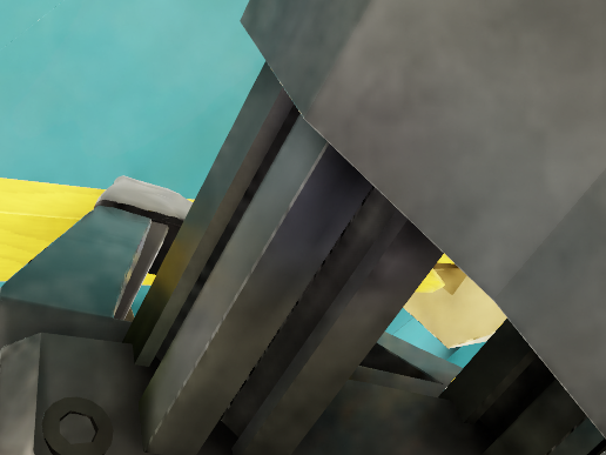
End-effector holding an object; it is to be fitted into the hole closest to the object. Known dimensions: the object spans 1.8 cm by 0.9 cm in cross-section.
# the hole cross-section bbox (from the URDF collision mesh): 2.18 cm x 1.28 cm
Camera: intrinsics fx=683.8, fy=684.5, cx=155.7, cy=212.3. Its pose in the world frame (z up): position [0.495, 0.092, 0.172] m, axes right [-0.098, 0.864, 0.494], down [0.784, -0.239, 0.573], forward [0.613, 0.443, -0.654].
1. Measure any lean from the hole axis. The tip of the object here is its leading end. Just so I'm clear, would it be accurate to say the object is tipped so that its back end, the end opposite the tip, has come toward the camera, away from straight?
No
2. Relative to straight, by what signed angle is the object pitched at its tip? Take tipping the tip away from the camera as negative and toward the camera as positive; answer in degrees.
+4°
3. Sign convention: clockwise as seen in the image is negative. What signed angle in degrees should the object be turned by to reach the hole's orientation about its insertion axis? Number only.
10
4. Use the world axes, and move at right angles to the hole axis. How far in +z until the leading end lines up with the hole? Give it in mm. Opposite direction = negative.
-8
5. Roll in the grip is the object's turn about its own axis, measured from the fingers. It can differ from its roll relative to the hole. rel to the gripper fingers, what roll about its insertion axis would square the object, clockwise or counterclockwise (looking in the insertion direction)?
counterclockwise
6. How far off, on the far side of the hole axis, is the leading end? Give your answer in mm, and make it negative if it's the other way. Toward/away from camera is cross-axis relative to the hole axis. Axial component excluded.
-8
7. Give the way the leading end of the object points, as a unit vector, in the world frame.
[0.32, 0.94, 0.10]
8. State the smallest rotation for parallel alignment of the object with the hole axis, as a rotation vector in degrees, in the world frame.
[-5, 2, 0]
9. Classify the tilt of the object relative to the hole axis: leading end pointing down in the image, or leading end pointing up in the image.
down
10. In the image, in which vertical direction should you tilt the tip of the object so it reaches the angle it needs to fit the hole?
Up
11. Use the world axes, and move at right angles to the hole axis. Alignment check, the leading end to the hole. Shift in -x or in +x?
+x
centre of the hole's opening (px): [455, 256]
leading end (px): [453, 261]
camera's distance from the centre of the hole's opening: 23.8 cm
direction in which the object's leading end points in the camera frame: [0.83, 0.08, 0.55]
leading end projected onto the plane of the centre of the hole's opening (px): [482, 260]
